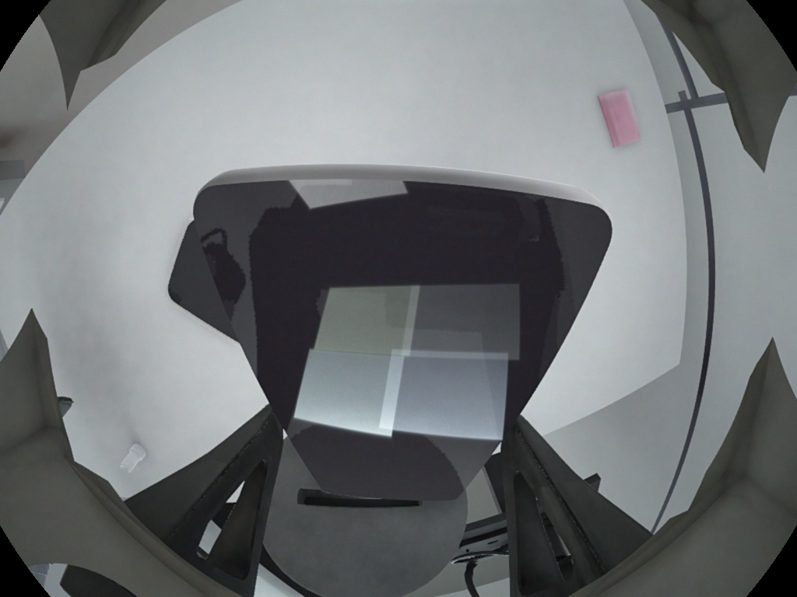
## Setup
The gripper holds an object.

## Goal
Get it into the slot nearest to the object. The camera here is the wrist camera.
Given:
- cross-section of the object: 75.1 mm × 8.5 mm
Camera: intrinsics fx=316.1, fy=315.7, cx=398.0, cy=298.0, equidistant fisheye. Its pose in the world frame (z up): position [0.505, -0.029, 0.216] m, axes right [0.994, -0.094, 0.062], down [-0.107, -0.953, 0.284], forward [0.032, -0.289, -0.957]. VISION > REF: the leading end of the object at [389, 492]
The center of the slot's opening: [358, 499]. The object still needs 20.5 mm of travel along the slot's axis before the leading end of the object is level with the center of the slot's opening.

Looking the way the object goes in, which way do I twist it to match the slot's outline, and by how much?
Counterclockwise, 6°
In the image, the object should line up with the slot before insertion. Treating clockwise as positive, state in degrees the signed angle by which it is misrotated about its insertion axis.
+6°
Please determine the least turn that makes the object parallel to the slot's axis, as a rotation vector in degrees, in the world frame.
[-1, 0, -1]
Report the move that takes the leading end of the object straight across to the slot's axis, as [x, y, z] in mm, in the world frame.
[-18.3, 2.6, -1.2]
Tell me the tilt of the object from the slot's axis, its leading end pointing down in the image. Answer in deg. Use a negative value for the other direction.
-1
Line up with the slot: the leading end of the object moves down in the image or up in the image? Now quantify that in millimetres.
0 mm
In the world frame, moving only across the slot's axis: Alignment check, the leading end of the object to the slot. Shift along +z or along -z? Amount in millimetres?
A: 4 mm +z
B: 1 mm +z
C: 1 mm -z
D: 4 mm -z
C
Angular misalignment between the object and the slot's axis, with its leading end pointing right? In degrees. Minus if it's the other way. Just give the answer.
+1
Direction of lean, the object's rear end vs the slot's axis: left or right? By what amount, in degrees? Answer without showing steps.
Left, 1°
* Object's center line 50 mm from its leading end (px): [390, 463]
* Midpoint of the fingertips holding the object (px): [393, 425]
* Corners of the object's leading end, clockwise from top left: [329, 479], [451, 487], [451, 501], [327, 493]
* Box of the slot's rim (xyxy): [296, 488, 422, 505]
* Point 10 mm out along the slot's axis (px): [357, 495]
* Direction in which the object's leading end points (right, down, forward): [-0.03, 0.76, 0.64]
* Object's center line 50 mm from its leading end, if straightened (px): [391, 461]
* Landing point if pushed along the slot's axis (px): [389, 501]
